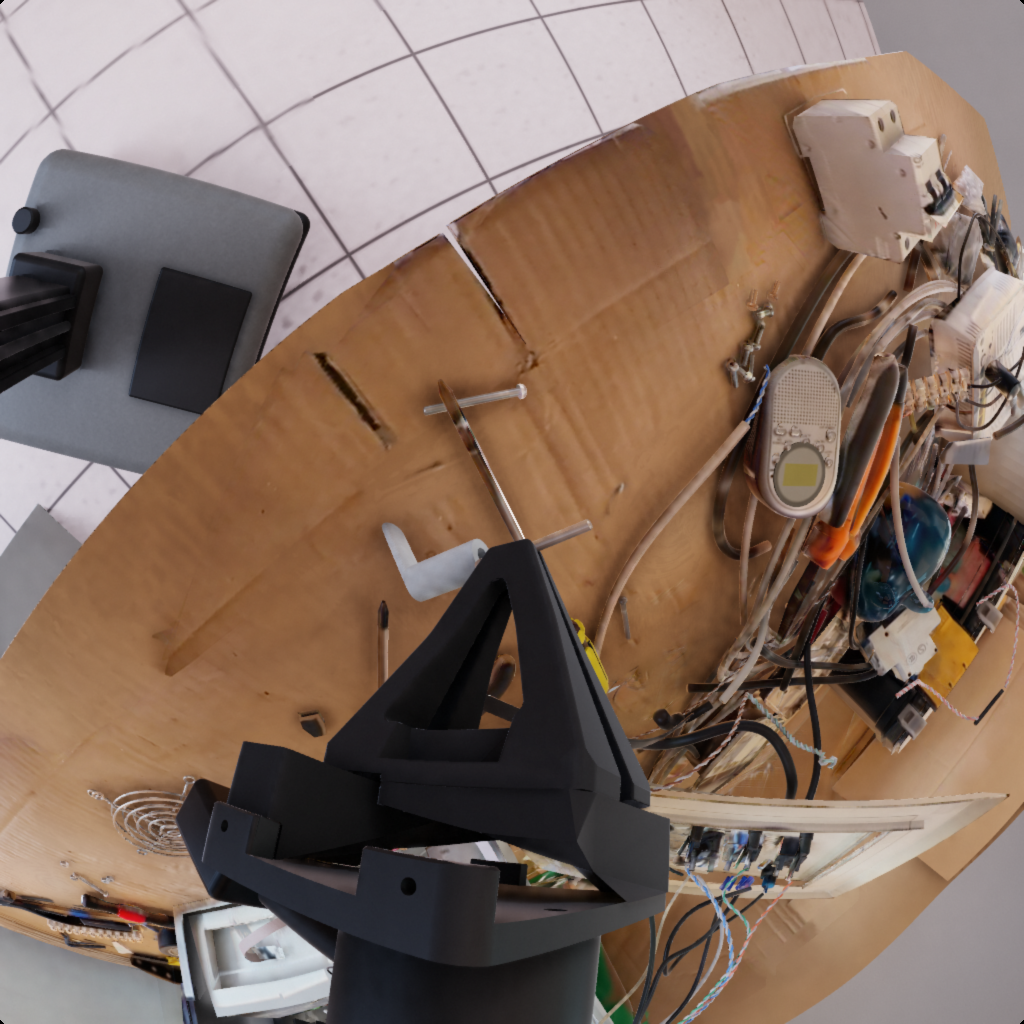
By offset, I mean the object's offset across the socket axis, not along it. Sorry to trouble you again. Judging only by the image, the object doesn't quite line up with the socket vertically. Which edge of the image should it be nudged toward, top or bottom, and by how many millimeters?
Top, 3 mm

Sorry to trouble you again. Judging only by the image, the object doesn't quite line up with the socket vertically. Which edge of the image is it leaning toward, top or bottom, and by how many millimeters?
Bottom, 3 mm

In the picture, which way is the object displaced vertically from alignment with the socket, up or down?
Down

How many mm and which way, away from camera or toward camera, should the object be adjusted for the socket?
8 mm away from the camera.

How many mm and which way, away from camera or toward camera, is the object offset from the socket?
8 mm toward the camera.

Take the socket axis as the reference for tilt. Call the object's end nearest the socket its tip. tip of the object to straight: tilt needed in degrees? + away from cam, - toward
+4°

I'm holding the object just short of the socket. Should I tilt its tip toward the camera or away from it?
Away from the camera.

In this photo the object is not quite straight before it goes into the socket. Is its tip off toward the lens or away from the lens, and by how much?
Toward the lens, 4°
